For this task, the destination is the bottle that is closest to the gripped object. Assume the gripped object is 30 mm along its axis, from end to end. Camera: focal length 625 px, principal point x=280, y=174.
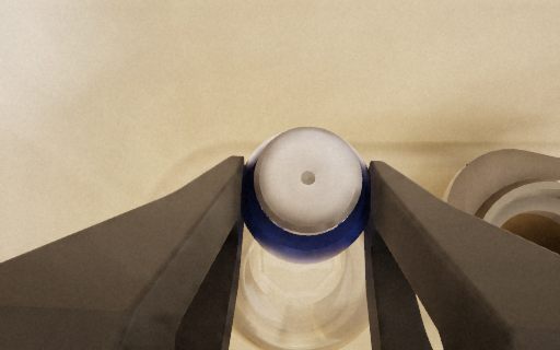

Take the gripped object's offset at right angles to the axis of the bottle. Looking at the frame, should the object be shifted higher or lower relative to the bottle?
Lower

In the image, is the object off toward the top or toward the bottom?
Top

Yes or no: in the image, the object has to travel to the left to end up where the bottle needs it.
Yes
